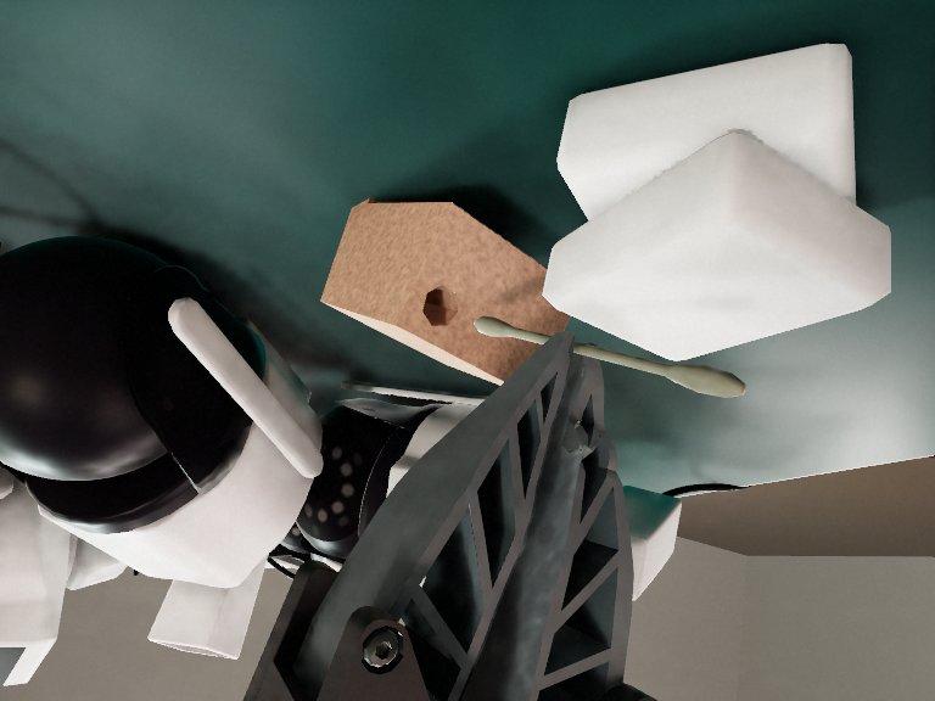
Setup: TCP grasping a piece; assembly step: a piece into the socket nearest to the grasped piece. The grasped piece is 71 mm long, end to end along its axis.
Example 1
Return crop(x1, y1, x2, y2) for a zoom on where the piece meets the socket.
crop(360, 180, 570, 390)
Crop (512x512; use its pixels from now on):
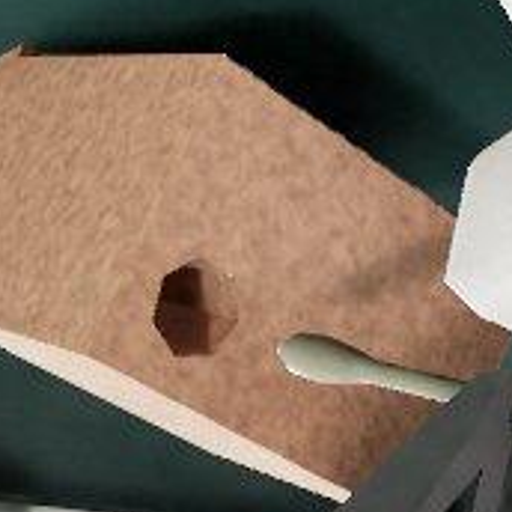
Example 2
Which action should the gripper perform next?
Move the piece 5.8 mm toward the viewer. Then slide it straight in.
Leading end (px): (285, 349)
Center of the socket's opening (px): (197, 308)
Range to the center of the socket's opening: 16.1 cm
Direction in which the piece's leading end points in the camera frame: [-0.55, -0.18, 0.82]
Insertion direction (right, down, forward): [-0.54, -0.18, 0.82]
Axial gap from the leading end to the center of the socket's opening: 8.4 mm
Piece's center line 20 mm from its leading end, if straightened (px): (412, 382)
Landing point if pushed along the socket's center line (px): (239, 337)
